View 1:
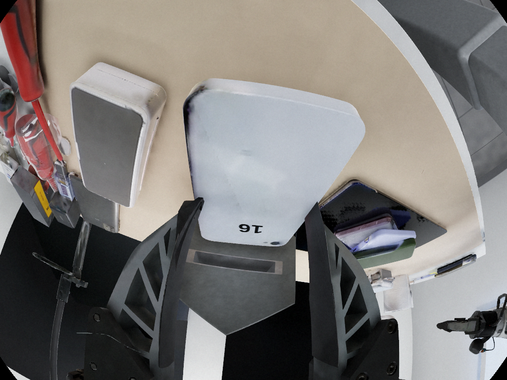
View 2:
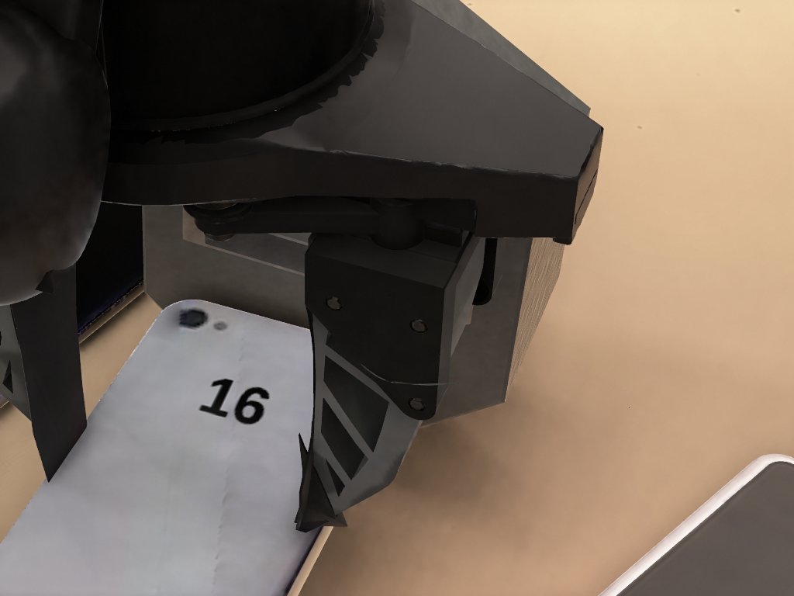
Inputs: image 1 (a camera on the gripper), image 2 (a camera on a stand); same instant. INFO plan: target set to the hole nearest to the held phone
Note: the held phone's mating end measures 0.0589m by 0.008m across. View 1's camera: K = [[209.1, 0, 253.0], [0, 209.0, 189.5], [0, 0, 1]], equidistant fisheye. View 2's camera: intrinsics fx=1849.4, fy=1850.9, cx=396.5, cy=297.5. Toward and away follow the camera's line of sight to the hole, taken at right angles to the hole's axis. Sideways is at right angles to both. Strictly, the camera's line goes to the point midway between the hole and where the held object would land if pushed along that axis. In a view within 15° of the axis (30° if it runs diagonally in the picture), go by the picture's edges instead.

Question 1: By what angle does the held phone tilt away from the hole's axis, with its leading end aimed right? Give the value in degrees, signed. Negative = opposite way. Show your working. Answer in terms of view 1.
Leading end at [243, 239]
50 mm back along its center line: [253, 203]
If it were straight, that would be at [252, 202]
The difference has a component of 1.2 px right
At about 1.97 px/mm, that's 1.2 / 1.97 = 0.6 mm
Its back end leans asin(0.6 / 50) = 1° that way, so its leading end points left
Answer: -1

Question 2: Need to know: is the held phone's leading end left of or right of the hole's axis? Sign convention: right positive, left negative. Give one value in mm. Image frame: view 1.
2.6

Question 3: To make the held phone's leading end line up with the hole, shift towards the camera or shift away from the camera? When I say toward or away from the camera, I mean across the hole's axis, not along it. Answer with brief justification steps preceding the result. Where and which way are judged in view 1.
View 1: leading end at [243, 239], hole at [234, 262]
View 2: leading end at [291, 335], hole at [325, 265]
Let g be the gap along the axis, d the offset away from view 1's camera, and s the offset to the right in view 1
s ≈ 2.6 mm
In view 1 it looks 17.9 mm out along the axis: 0.26 g + 0.96 d - 0.03 s = 17.9
In view 2 it looks 17.9 mm out along the axis: 0.71 g + 0.68 d + 0.16 s = 17.9
Solving: g = 9.0 mm, d = 16.3 mm
Answer: Towards

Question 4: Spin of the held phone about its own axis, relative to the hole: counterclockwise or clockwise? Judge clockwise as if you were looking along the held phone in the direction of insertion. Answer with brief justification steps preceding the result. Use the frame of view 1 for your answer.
Across its leading end, its midline runs from [207, 235] to [278, 241]
Matched to the hole, that would run from [208, 233] to [278, 243]
So it's rolled about 3° counterclockwise
Answer: Counterclockwise

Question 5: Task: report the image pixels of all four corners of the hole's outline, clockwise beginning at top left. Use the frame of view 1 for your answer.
[195, 250], [275, 261], [274, 272], [193, 262]

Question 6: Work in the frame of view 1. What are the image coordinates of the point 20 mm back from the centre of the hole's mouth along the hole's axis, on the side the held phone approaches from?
[236, 254]

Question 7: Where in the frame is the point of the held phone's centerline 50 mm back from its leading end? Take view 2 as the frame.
[201, 485]

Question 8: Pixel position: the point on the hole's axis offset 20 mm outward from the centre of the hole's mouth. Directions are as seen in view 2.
[293, 321]

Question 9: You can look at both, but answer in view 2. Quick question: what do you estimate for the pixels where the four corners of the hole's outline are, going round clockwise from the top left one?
[205, 215], [451, 288], [447, 316], [204, 243]

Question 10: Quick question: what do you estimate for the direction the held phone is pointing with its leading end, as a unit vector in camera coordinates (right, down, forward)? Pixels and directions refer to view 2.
[0.34, -0.62, 0.71]

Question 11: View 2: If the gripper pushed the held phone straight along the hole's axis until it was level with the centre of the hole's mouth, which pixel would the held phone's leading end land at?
[305, 310]

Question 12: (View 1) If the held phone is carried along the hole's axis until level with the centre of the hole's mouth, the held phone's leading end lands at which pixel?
[242, 243]
